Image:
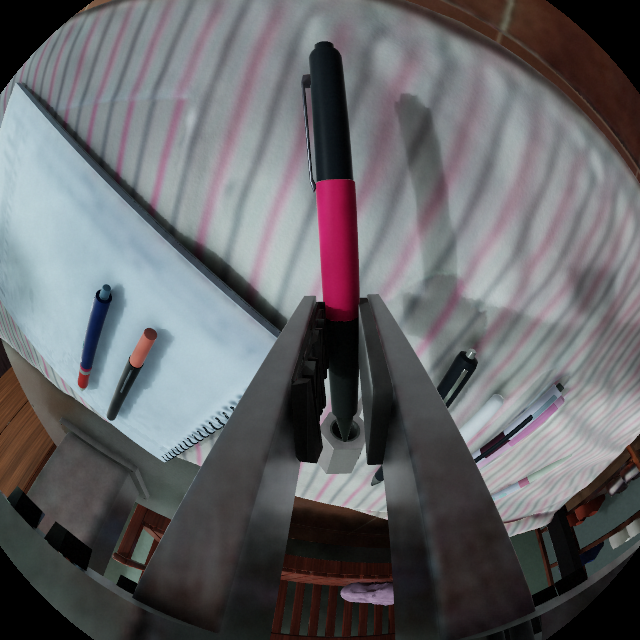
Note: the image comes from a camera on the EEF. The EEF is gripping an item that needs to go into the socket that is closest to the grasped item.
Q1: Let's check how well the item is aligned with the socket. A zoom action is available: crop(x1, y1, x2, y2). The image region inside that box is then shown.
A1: crop(300, 380, 410, 490)
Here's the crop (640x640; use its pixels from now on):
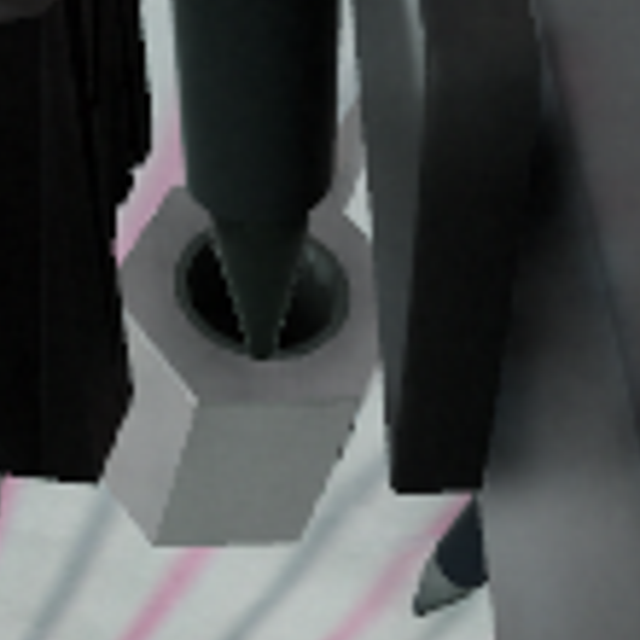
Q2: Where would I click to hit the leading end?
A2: (262, 350)
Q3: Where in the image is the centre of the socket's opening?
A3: (263, 286)
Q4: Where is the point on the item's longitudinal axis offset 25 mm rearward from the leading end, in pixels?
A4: (257, 62)
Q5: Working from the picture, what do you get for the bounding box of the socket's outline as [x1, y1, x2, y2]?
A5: [186, 228, 338, 348]
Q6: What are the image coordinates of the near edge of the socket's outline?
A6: (243, 345)
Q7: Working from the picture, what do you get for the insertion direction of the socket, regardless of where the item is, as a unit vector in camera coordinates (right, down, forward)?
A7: [-0.12, 0.86, 0.50]
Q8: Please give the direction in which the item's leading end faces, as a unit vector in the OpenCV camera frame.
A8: [0.06, 0.93, 0.36]
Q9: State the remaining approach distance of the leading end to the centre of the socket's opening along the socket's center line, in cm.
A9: 0.2 cm
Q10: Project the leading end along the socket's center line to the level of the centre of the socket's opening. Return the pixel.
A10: (256, 366)
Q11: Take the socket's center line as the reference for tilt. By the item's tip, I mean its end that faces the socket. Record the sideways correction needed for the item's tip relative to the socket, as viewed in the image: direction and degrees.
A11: Left, 12°
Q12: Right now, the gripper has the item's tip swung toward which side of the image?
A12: Right
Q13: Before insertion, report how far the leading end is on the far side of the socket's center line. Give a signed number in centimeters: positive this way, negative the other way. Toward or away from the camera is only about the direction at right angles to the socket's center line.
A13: -0.7
